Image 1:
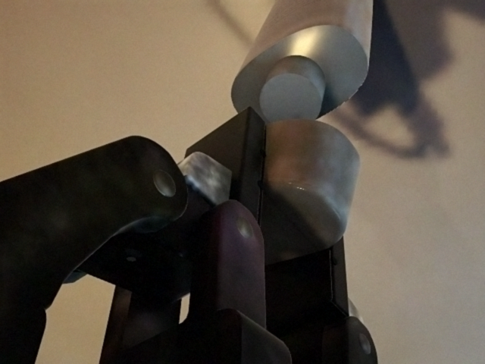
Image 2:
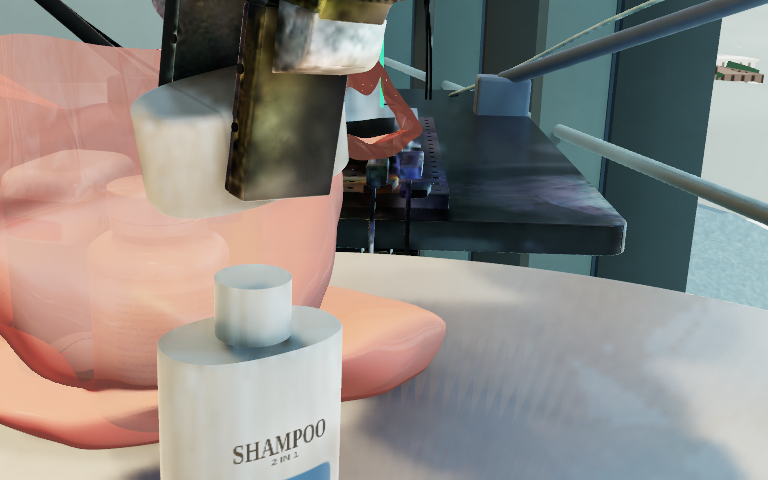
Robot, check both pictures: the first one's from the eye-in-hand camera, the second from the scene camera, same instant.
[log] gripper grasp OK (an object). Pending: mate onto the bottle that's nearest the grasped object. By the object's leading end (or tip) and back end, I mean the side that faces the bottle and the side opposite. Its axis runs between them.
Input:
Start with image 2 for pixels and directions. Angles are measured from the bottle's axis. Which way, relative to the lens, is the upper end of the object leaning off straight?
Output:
Toward the lens

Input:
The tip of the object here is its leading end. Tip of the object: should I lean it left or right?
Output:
Left.

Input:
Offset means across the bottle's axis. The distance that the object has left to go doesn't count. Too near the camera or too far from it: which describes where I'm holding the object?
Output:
Too near the camera.

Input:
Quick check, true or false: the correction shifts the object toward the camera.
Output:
False

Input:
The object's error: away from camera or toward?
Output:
Toward the camera.
